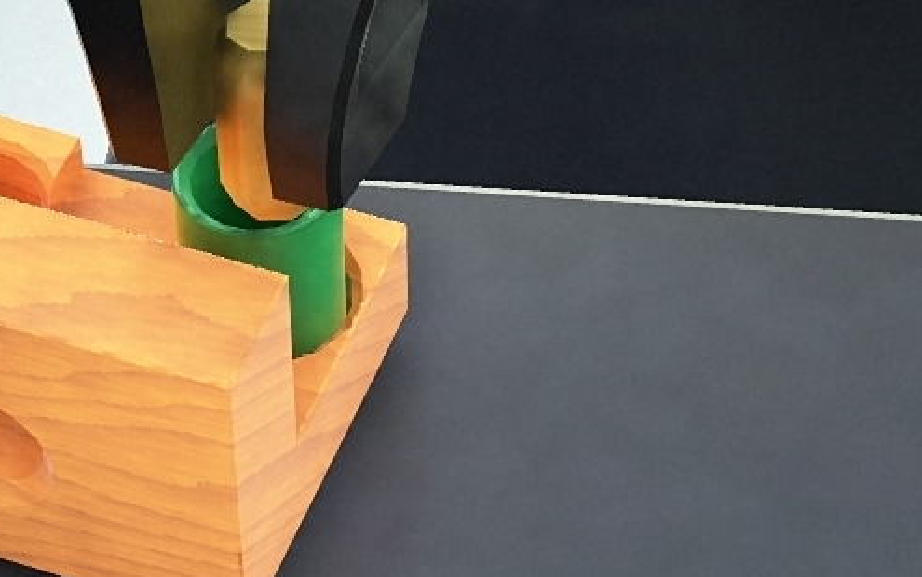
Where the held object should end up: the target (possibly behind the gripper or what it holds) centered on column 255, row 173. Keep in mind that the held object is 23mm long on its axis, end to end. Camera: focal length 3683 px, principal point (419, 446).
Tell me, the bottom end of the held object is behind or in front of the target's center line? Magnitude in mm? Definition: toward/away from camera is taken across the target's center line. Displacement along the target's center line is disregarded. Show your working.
Bottom at (276, 195), target at (255, 173)
Gap along the axis ≈ 2.5 mm
Pushed straight in, it lands at (277, 212)
Its miss has a component of 39.9 px toward the viewer
Scale that way ≈ 6.94 px/mm
Offset = 39.9 / 6.94 = 5.7 mm
Final answer: 5.7 mm in front
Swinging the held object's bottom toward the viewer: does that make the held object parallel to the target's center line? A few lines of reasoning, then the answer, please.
If it were straight, the held object would be seen about 43° from end-on
It's seen about 48° from end-on
Its top leans 48 - 43 = 5° away from the viewer, so its bottom points toward the viewer
Final answer: No
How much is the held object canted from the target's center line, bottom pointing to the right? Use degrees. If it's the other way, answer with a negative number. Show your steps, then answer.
Bottom at (276, 195)
20 mm back along its center line: (267, 47)
If it were straight, that would be at (268, 57)
The difference has a component of 1.3 px to the left
At about 10.02 px/mm, that's 1.3 / 10.02 = 0.1 mm
Its top leans asin(0.1 / 20) = 0° that way
Final answer: 0
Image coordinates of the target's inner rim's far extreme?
(253, 121)
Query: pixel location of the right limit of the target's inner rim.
(329, 169)
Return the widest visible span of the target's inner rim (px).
145
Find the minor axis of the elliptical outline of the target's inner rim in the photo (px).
105
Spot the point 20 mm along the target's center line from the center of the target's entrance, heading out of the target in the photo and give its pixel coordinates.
(247, 36)
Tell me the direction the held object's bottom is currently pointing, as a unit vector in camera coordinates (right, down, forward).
[0.02, 0.69, 0.72]
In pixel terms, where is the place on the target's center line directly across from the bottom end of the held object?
(254, 156)
